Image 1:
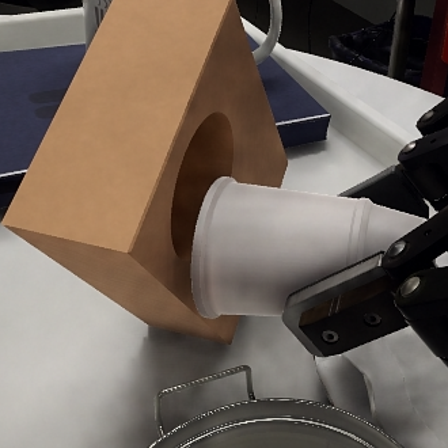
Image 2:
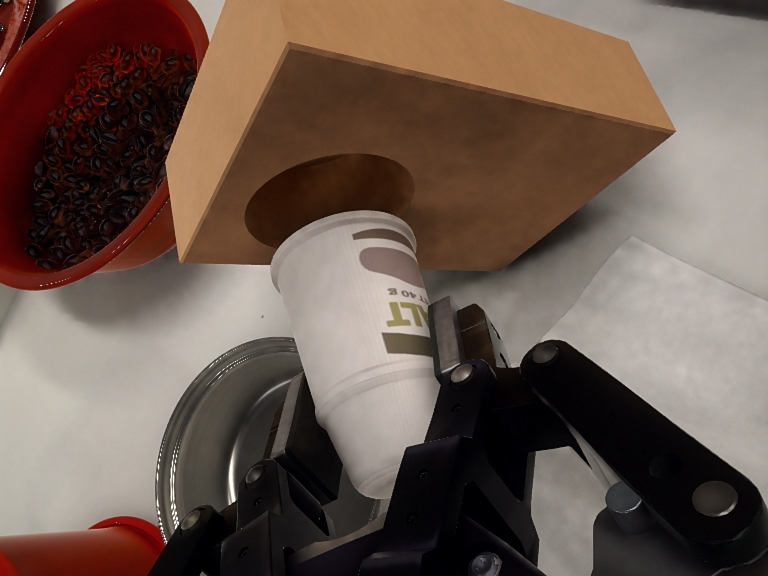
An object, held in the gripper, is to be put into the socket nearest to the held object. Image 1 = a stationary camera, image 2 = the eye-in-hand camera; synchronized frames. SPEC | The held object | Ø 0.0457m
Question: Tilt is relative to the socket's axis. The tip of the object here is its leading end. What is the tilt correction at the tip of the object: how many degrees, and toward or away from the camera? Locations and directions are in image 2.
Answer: 7° toward the camera
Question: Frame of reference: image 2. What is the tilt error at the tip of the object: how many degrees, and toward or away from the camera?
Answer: 7° away from the camera
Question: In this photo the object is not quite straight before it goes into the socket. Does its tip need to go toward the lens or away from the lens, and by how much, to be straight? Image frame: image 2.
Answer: Toward the lens, 7°
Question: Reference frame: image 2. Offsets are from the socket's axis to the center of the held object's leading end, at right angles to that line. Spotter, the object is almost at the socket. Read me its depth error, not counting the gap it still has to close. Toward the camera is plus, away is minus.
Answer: -18.9 mm
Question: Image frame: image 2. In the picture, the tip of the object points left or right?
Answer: left
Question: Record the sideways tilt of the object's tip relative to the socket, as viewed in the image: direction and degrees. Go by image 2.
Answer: Left, 2°
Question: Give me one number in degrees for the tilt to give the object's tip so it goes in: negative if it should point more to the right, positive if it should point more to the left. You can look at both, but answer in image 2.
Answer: -2°
